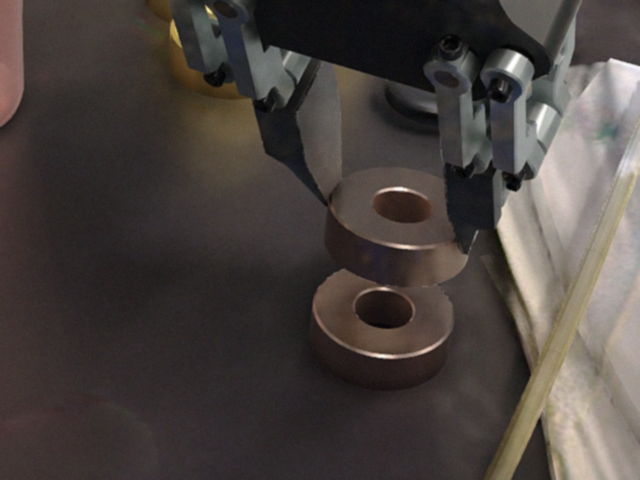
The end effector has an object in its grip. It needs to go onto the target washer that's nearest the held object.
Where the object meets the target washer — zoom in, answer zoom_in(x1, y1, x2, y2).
zoom_in(260, 170, 510, 420)
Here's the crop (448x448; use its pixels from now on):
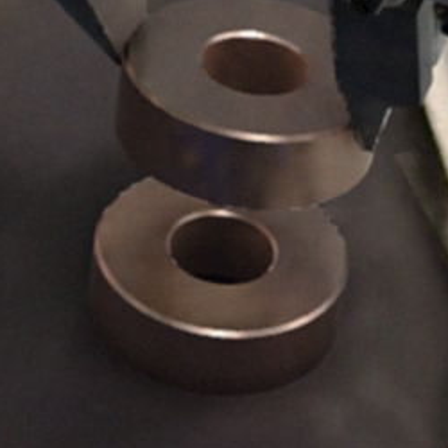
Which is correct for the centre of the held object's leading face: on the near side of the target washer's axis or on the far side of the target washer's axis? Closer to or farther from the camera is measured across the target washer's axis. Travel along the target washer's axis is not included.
Far side
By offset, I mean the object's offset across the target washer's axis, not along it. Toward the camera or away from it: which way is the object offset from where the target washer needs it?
Away
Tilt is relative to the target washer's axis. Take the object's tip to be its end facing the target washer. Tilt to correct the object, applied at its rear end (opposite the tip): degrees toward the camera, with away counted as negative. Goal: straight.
5°
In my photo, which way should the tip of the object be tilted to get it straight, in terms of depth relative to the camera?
Away from the camera
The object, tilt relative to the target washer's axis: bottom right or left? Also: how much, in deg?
Left, 1°
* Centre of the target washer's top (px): [222, 246]
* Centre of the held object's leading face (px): [243, 137]
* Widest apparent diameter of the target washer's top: 253 px
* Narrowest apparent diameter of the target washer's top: 168 px
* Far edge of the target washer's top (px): [234, 165]
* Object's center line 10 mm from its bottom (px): [252, 82]
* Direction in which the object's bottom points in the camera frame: [-0.11, 0.82, 0.56]
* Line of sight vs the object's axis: 56°
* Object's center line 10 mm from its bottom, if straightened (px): [250, 86]
